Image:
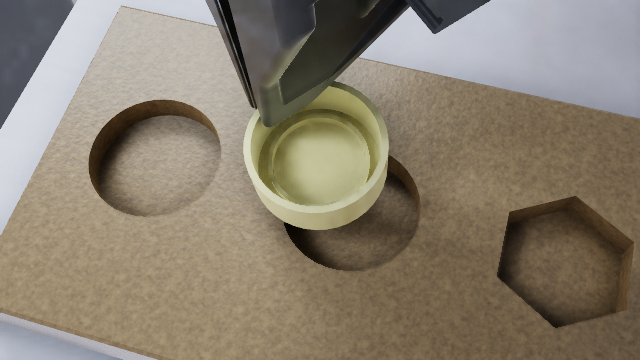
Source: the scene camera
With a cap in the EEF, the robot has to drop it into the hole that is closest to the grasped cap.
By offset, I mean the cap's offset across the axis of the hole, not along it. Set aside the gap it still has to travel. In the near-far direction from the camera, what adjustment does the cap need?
Move it nearer the camera.

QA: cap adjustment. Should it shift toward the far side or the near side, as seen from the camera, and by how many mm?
Near side, 6 mm

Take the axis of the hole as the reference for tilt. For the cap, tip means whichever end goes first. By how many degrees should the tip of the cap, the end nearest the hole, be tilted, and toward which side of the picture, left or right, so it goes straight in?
2° to the left

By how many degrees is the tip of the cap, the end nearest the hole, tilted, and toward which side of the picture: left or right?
2° to the right

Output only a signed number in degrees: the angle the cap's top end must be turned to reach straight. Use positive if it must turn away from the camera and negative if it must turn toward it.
6

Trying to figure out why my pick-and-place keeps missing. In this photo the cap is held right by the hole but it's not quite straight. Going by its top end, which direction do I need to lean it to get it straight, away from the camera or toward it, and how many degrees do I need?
Away from the camera, 6°

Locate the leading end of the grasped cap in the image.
(319, 166)

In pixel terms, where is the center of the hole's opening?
(350, 205)

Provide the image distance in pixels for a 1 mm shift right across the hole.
4.2

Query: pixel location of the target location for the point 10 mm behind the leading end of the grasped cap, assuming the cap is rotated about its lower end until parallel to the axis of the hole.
(317, 145)

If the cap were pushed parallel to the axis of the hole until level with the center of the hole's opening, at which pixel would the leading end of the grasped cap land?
(321, 183)

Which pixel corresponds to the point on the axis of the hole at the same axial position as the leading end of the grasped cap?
(350, 188)

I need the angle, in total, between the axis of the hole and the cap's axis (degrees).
6
